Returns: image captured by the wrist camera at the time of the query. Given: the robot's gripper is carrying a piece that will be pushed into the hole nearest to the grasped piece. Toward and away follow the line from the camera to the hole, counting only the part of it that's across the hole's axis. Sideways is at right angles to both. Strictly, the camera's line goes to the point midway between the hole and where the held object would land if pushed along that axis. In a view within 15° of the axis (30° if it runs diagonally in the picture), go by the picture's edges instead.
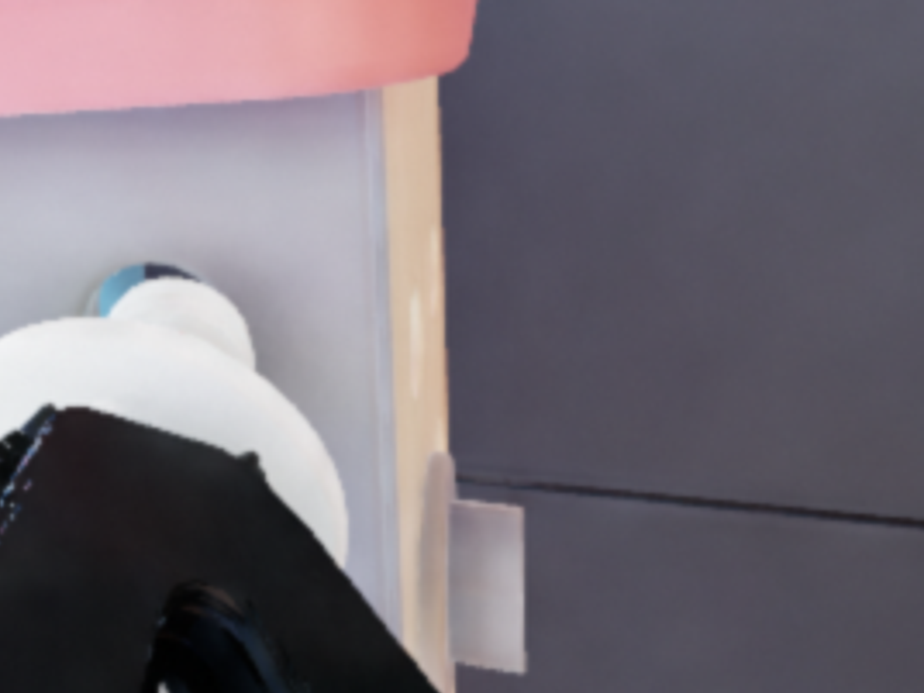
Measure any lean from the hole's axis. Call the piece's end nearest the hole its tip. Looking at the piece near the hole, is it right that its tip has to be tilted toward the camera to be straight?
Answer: No
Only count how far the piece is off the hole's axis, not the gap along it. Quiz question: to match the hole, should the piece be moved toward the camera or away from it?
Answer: Away from it
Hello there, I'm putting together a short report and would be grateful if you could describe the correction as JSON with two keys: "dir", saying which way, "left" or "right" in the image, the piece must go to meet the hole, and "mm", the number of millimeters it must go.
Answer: {"dir": "left", "mm": 2}
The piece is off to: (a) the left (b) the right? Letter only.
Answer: b
